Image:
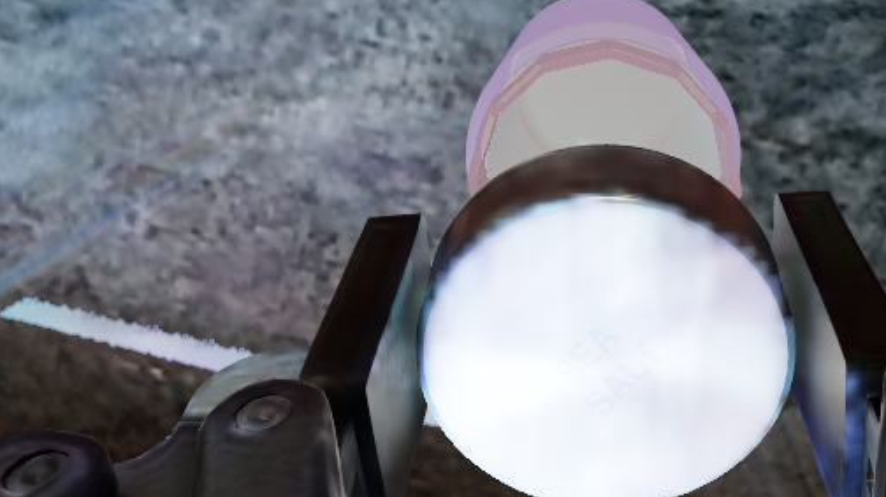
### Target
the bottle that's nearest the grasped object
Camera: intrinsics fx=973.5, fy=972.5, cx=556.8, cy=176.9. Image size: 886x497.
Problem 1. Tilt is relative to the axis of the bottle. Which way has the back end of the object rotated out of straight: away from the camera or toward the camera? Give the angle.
Away from the camera, 10.1°
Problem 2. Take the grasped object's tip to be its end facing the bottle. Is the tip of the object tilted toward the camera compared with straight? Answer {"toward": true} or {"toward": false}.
{"toward": true}
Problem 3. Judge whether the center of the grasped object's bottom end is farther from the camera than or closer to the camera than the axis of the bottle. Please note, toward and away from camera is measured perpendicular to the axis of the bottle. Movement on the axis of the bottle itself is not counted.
farther
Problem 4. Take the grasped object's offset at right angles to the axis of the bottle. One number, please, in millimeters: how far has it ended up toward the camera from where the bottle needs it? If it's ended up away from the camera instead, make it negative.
-11.4 mm
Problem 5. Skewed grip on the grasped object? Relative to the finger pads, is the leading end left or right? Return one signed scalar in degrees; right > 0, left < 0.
0.8
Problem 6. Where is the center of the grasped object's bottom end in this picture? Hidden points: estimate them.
(603, 302)
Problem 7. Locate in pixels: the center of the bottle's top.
(604, 186)
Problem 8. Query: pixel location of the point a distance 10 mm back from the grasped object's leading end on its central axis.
(604, 346)
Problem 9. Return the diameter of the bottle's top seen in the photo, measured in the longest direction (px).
271 px
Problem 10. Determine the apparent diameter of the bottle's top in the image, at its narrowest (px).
259 px
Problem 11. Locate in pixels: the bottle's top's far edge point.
(608, 313)
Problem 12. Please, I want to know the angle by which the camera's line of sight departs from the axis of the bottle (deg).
15.1°
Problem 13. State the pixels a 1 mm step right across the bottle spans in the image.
7.1
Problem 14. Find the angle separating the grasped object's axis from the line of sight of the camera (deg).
32.0°
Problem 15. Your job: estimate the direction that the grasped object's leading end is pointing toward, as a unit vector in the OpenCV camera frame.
[0.03, -0.42, 0.91]
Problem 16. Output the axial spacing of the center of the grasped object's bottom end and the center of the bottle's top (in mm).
15.0 mm
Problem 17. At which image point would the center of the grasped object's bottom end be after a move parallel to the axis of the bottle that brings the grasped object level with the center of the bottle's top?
(601, 263)
